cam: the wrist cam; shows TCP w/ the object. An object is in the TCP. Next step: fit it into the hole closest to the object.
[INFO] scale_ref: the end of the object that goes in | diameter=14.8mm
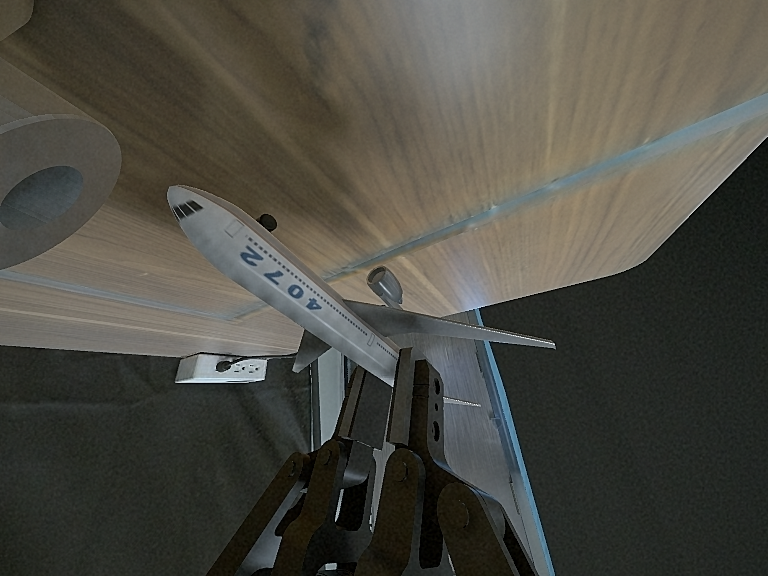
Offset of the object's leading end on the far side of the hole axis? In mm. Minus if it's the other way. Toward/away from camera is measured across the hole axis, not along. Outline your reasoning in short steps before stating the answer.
Leading end at (169, 186), hole at (46, 198)
Gap along the axis ≈ 14.0 mm
Pushed straight in, it lands at (86, 135)
Its miss has a component of 17.6 px nearer to the camera
Scale that way ≈ 3.61 px/mm
Offset = 17.6 / 3.61 = 4.9 mm
Answer: -4.9
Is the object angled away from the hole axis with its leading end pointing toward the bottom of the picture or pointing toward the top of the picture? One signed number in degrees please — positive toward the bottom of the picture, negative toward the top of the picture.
-9
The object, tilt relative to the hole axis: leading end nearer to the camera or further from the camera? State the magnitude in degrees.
nearer, 8°
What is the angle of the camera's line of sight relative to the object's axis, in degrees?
81°
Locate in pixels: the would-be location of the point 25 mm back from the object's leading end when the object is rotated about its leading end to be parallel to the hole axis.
(272, 250)
